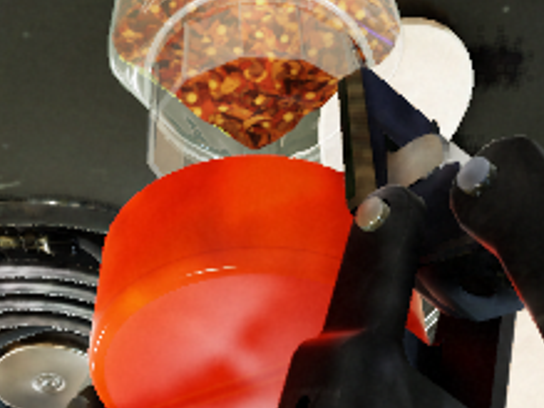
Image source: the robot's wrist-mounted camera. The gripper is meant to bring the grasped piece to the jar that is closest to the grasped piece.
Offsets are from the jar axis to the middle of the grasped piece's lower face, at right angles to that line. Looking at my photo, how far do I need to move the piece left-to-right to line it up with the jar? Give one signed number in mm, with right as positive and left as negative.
+2.5 mm
